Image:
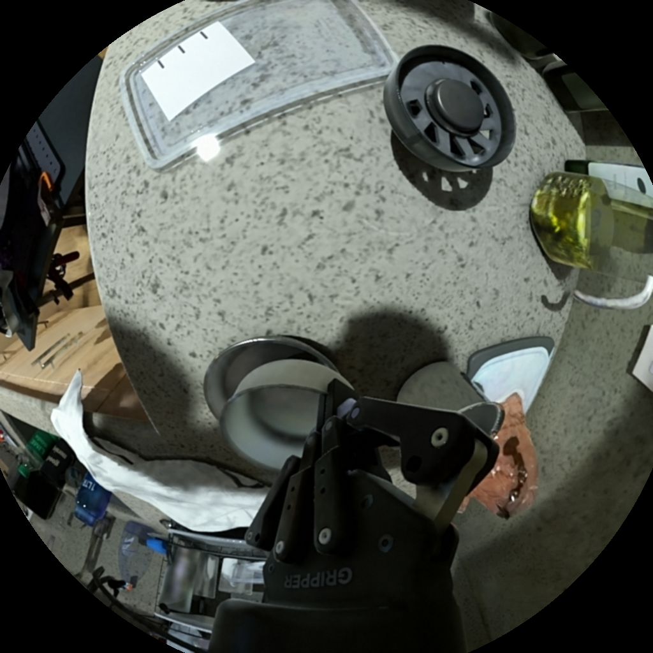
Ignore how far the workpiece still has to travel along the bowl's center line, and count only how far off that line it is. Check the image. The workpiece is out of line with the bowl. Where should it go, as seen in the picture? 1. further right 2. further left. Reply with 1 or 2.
2
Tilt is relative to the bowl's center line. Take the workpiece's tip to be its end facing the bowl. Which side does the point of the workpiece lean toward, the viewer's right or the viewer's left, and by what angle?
The viewer's right, 6.7°
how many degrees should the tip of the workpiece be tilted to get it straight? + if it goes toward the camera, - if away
-2.3°
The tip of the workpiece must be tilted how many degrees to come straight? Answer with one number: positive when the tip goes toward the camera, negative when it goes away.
-2.3°
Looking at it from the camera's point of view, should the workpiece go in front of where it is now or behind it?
behind
